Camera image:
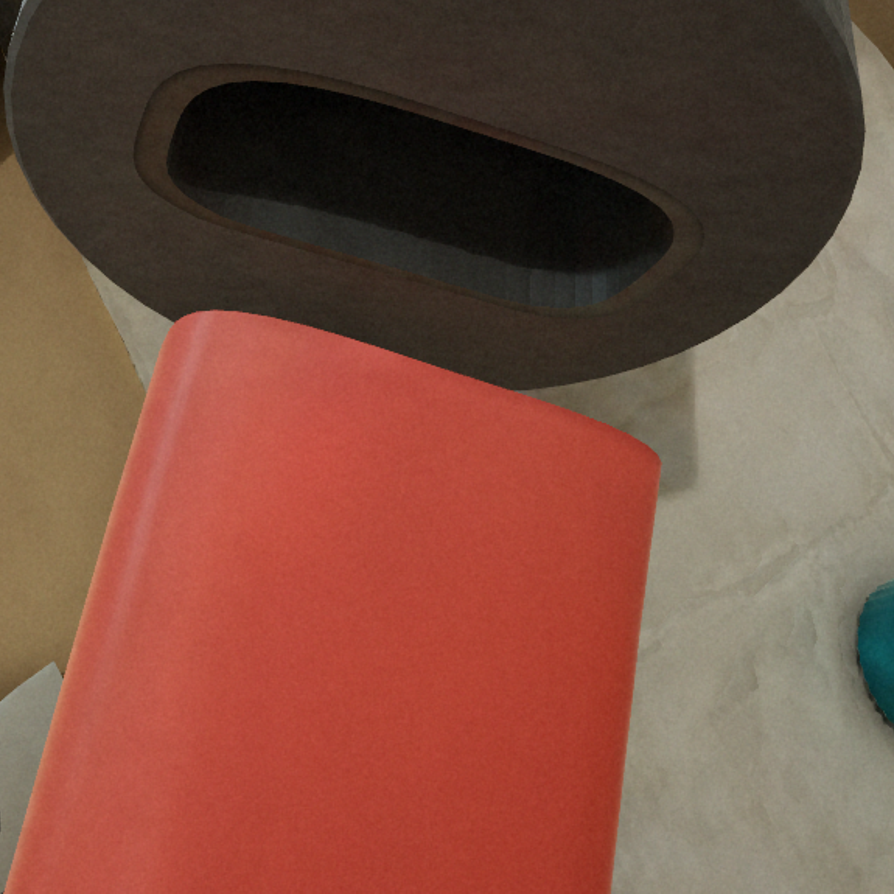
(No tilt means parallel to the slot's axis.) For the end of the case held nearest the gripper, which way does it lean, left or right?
left
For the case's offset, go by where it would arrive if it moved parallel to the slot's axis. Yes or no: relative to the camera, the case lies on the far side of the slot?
Yes
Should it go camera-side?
Yes.
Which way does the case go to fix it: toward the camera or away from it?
Toward the camera, 6.4 mm.
